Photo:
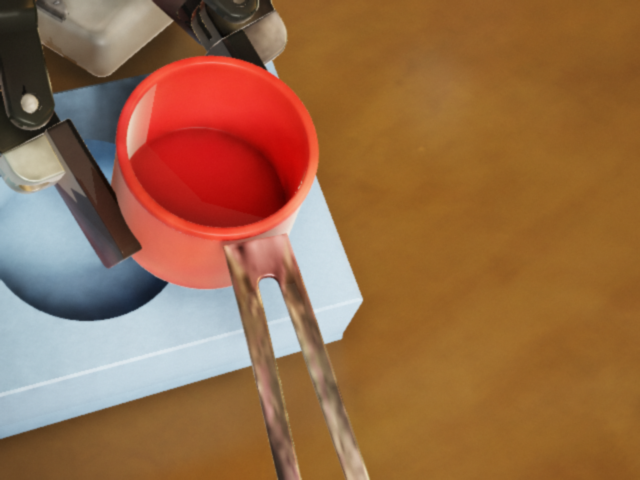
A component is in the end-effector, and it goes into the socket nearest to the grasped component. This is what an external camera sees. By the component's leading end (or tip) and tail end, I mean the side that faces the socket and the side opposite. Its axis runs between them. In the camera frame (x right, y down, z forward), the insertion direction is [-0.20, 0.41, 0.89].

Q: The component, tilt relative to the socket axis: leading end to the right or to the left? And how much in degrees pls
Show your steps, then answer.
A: Leading end at [201, 205]
30 mm back along its center line: [215, 154]
If it were straight, that would be at [216, 153]
The difference has a component of 0.9 px to the left
At about 4.02 px/mm, that's 0.9 / 4.02 = 0.2 mm
Its tail end leans asin(0.2 / 30) = 0° that way
Final answer: 0 deg
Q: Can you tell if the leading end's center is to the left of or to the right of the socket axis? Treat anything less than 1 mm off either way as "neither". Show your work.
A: Leading end at [201, 205], socket at [86, 227]
Gap along the axis ≈ 13.6 mm
Pushed straight in, it lands at [195, 226]
Its miss has a component of 106.9 px to the right
Scale that way ≈ 3.67 px/mm
Offset = 106.9 / 3.67 = 29.1 mm
Final answer: right
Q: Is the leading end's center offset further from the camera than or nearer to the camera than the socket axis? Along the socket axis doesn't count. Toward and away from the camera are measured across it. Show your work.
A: Leading end at [201, 205], socket at [86, 227]
Gap along the axis ≈ 13.6 mm
Pushed straight in, it lands at [195, 226]
Its miss has a component of 23.8 px further from the camera
Scale that way ≈ 3.3 px/mm
Offset = 23.8 / 3.3 = 7.2 mm
Final answer: further
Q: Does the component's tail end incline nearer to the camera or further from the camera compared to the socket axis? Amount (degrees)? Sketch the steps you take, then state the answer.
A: If it were straight, the component would be seen about 27° from end-on
It's seen about 26° from end-on
Its tail end leans 27 - 26 = 1° nearer to the camera, so its leading end points further from the camera
Final answer: nearer, 1 deg
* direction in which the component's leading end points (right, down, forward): [-0.19, 0.40, 0.90]
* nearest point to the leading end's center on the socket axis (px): [88, 206]
